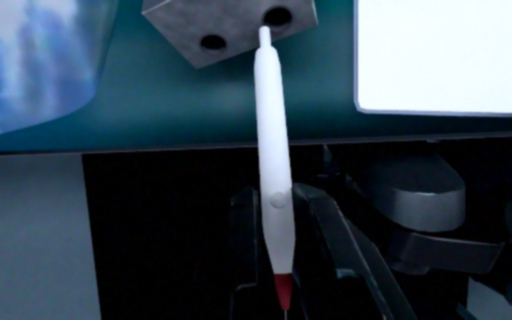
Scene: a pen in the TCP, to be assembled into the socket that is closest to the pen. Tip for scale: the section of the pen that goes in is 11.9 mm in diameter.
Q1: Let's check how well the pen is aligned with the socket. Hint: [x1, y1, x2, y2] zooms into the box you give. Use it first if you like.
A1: [190, 0, 320, 130]
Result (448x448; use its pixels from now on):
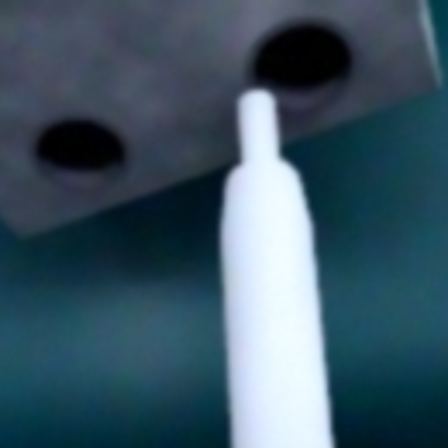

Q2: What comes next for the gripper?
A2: Move the pen 6.7 mm right and 2.0 mm closer to the camera. Then slide it straight in.

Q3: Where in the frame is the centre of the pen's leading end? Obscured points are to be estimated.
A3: [256, 105]

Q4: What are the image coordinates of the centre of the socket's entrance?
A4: [302, 69]

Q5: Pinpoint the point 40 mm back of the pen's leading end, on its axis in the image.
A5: [274, 352]

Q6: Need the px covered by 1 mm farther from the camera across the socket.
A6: 6.1

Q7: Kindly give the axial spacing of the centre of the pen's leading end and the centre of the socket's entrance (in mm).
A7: 3.3 mm

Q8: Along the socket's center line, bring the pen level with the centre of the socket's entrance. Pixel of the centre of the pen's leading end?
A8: [255, 87]
